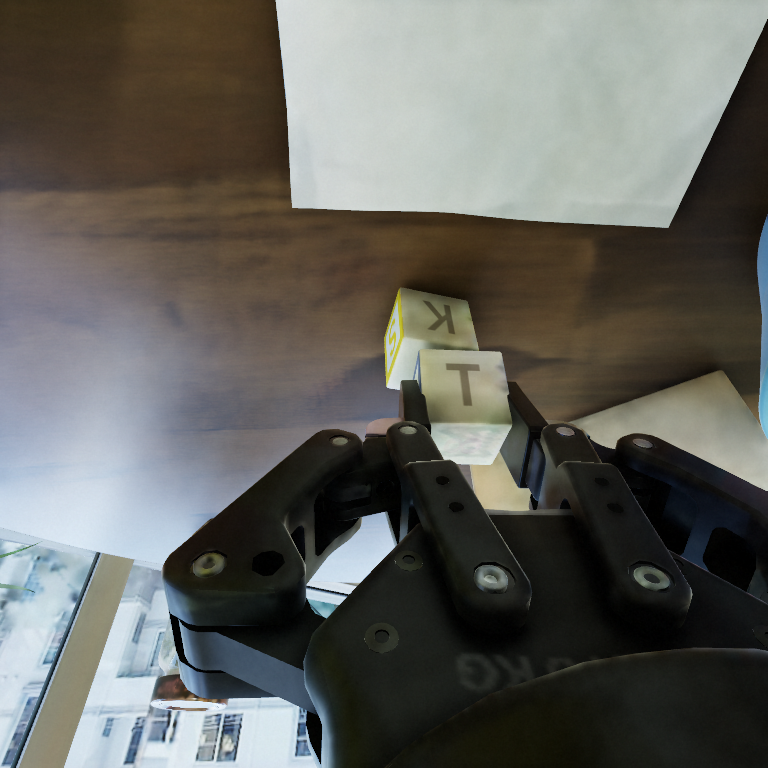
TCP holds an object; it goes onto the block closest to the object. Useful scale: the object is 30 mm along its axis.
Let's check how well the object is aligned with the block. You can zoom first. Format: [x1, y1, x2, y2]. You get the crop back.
[350, 310, 560, 520]
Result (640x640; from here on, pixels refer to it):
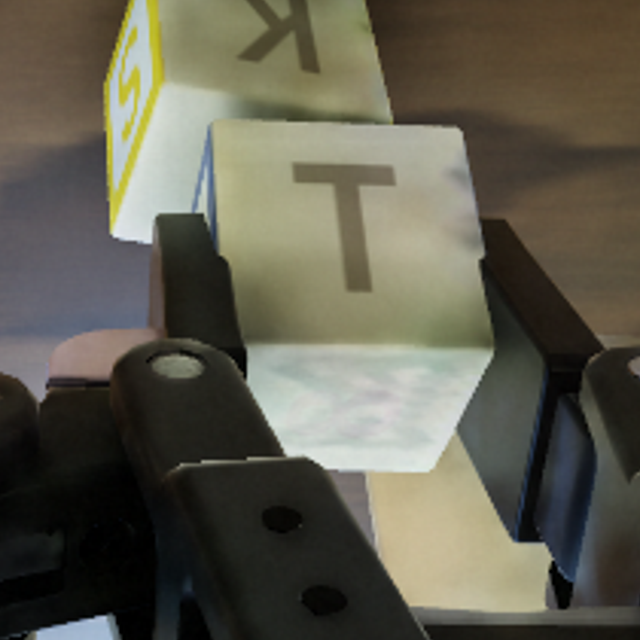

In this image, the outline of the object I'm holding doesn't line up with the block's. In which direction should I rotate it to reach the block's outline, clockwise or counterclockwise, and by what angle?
Clockwise, 9°.

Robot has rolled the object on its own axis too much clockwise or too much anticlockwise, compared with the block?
anticlockwise

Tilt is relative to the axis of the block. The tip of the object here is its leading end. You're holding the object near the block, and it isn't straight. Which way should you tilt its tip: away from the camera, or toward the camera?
away

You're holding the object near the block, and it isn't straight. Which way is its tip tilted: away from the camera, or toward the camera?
toward

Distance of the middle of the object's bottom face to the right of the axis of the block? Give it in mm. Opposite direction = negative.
7.9

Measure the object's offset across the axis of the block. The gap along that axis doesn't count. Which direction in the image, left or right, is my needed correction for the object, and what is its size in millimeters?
Left, 7.9 mm

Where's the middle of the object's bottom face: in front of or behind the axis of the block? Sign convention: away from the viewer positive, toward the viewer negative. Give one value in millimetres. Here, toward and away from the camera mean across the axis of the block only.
1.6

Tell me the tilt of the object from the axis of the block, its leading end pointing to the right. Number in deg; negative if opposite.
1

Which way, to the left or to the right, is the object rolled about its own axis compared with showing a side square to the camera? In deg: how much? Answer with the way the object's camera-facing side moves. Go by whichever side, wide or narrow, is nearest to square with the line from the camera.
15° right
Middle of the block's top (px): [246, 184]
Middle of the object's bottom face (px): [312, 196]
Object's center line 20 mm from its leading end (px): [328, 333]
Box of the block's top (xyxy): [106, 81, 399, 273]
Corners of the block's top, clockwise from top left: [162, 81], [399, 119], [319, 273], [106, 243]
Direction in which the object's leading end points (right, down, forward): [-0.01, -0.81, 0.58]
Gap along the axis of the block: 1.8 mm
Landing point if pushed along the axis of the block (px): [310, 185]
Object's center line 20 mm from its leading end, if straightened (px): [330, 322]
